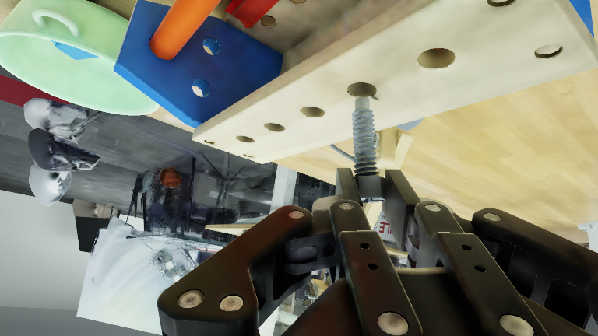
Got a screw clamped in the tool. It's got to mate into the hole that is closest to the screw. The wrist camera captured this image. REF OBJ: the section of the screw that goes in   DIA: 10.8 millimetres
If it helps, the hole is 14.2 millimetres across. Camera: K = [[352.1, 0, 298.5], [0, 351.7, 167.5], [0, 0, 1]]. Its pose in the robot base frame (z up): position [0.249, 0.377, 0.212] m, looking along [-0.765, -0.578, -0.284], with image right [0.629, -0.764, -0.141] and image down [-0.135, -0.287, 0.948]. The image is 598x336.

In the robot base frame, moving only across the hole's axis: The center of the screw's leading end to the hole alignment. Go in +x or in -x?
+x

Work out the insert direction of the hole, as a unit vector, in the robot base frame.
[0.00, 0.00, -1.00]

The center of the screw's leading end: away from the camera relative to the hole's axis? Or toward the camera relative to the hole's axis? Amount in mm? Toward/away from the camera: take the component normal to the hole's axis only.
away, 3 mm

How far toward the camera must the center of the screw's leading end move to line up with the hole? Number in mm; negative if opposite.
3

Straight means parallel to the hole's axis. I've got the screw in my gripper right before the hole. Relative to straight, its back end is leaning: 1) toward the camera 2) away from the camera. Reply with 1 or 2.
2

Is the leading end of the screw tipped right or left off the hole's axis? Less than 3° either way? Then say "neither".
left

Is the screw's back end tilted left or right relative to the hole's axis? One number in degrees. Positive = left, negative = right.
-8

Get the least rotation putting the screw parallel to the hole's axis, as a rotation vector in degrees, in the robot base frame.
[-9, -3, 0]

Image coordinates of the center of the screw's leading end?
(361, 99)

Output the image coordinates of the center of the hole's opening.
(361, 90)

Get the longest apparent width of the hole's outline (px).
29 px

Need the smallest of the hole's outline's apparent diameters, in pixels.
15 px

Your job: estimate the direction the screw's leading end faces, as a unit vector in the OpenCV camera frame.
[-0.01, -0.97, 0.22]

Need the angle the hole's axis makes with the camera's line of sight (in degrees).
60°

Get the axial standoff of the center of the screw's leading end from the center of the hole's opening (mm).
3 mm
